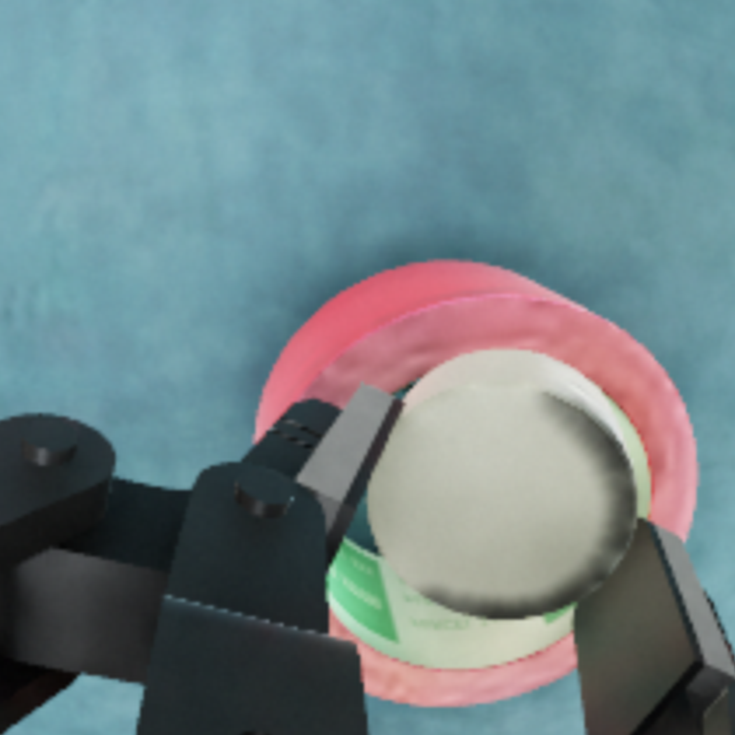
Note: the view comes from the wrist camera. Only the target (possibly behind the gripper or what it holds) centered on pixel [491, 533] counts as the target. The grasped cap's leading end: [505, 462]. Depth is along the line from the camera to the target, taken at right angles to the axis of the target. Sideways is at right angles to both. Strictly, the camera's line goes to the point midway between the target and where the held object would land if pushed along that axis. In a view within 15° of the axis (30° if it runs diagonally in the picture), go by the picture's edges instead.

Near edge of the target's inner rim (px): [398, 389]
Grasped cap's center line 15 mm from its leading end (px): [502, 504]
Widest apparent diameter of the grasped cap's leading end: 238 px
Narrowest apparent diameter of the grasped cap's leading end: 214 px
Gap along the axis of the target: 17.8 mm
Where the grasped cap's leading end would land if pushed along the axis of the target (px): [478, 424]
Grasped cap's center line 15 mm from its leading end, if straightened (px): [533, 502]
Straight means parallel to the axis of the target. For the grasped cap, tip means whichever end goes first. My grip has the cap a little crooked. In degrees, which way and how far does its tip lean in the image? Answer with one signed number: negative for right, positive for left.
-16°
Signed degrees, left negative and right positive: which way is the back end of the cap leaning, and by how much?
-16°
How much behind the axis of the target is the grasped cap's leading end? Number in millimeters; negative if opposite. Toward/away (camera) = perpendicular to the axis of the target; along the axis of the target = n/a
-23.3
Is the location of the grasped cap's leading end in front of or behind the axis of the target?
In front
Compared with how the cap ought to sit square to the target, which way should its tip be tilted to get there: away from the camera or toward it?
Toward it
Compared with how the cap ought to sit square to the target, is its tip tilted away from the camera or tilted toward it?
Away from the camera
